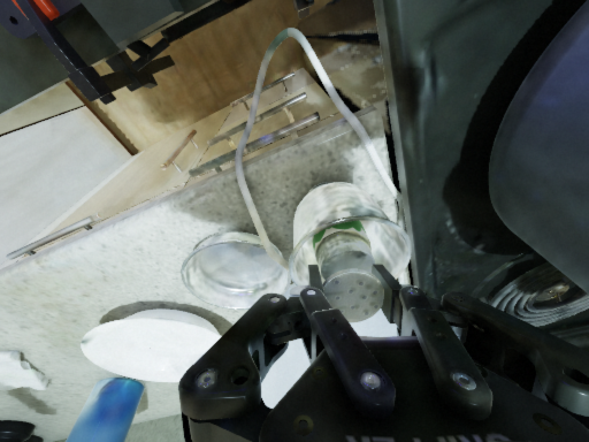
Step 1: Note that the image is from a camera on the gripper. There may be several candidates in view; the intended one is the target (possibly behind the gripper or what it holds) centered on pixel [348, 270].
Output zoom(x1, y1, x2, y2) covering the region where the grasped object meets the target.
zoom(250, 190, 420, 360)
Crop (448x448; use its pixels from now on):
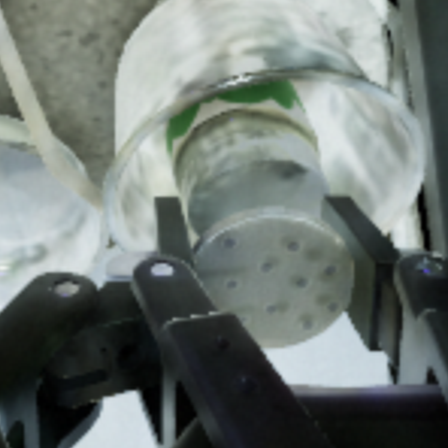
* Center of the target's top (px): (259, 210)
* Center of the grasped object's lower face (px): (265, 273)
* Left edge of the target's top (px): (190, 228)
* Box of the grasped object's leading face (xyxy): [183, 204, 349, 336]
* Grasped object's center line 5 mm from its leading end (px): (270, 288)
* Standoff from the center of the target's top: 28.4 mm
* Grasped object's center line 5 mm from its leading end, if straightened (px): (271, 292)
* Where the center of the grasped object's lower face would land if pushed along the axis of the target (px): (239, 184)
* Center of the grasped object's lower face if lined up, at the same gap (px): (287, 299)
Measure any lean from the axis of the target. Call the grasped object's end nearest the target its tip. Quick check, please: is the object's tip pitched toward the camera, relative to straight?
No
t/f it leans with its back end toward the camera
true
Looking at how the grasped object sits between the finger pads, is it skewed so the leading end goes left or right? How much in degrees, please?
Unclear from this view: somewhere between 25° left and 8° right. A closer look or another angle would help.
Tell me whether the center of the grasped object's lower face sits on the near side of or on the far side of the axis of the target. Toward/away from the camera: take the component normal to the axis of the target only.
Near side
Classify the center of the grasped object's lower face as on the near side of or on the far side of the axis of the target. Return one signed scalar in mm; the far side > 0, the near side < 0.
-13.2
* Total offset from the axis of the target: 13.6 mm
